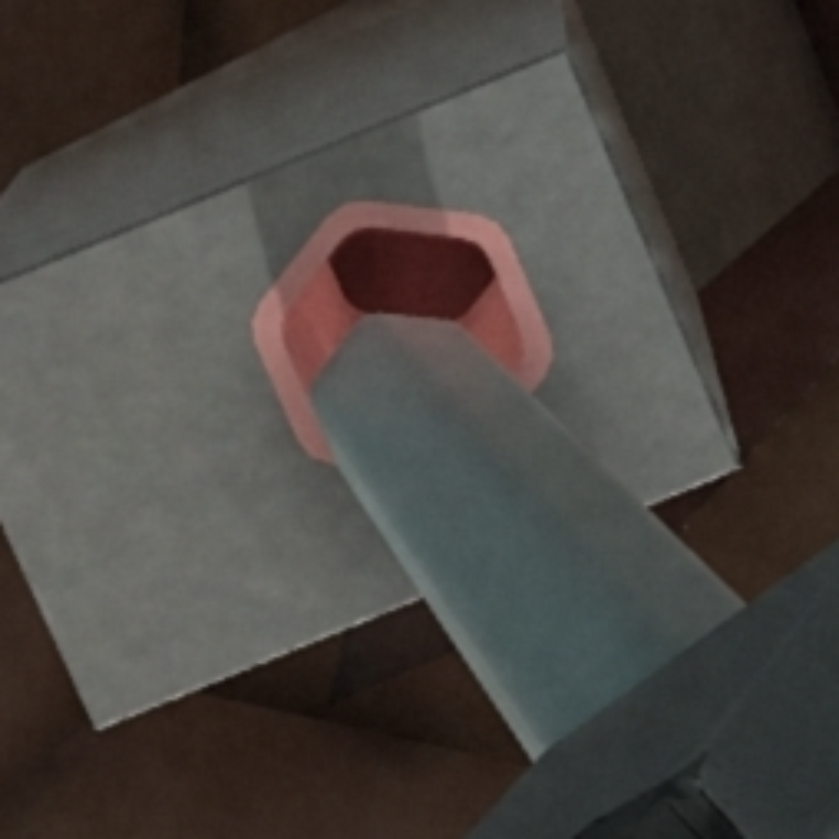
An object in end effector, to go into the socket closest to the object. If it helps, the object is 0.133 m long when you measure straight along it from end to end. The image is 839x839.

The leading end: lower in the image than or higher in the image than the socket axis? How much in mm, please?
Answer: 2.6 mm lower

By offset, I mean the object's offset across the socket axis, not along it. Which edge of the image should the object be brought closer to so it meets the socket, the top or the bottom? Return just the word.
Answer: top

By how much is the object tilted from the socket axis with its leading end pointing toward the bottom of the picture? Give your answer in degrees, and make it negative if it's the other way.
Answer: 2

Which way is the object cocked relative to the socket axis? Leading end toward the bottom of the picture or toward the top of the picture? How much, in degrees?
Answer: 2° down

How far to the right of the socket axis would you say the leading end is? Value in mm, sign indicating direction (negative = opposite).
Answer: -0.1

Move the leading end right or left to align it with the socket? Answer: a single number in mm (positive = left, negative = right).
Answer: -0.1

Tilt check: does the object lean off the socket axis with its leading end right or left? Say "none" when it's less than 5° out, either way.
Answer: Left

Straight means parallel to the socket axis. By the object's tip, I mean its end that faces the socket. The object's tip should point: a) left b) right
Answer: b
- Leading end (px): [401, 399]
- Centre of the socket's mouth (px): [402, 339]
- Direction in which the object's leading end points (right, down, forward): [-0.20, -0.16, 0.97]
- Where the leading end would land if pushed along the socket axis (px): [402, 393]
